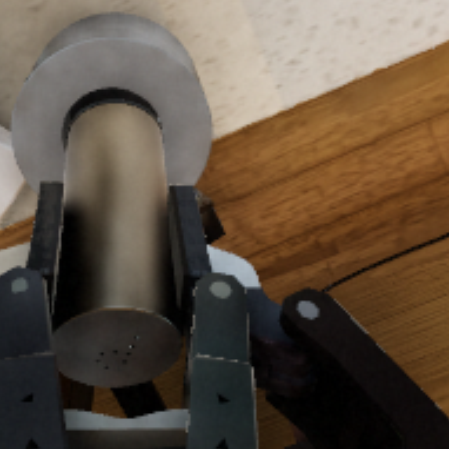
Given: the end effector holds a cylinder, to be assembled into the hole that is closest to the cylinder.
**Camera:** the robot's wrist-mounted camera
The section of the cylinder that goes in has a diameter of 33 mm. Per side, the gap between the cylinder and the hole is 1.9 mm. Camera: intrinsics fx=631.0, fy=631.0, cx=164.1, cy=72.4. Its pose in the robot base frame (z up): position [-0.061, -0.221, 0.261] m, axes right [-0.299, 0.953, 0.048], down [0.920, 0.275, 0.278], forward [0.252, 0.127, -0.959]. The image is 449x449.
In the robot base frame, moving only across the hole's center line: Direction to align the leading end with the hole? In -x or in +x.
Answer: +x
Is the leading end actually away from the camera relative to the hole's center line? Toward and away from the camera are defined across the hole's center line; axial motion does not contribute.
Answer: no
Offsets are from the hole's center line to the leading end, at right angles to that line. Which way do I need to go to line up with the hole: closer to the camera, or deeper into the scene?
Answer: Deeper into the scene.
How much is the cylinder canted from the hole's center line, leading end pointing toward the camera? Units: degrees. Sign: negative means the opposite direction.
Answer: 17.3
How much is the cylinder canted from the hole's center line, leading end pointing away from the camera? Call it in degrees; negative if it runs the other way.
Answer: -17.3
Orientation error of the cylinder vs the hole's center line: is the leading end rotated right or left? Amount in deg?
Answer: left, 3.1°
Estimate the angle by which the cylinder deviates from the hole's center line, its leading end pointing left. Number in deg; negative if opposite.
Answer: 3.1
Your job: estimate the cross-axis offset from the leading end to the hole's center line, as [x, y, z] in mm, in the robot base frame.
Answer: [4.1, -0.1, 0.0]
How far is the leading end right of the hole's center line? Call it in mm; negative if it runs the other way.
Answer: 1.0
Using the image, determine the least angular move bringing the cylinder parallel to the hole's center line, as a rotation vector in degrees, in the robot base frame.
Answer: [7, -16, 0]
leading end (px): (115, 137)
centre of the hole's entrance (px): (112, 136)
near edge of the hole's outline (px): (116, 87)
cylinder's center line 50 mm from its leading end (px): (116, 252)
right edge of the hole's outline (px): (163, 139)
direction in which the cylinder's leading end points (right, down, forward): [-0.07, -0.55, 0.83]
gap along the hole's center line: 11.1 mm
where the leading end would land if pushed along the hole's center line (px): (116, 125)
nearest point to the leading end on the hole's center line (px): (111, 148)
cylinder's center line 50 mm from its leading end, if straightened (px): (110, 207)
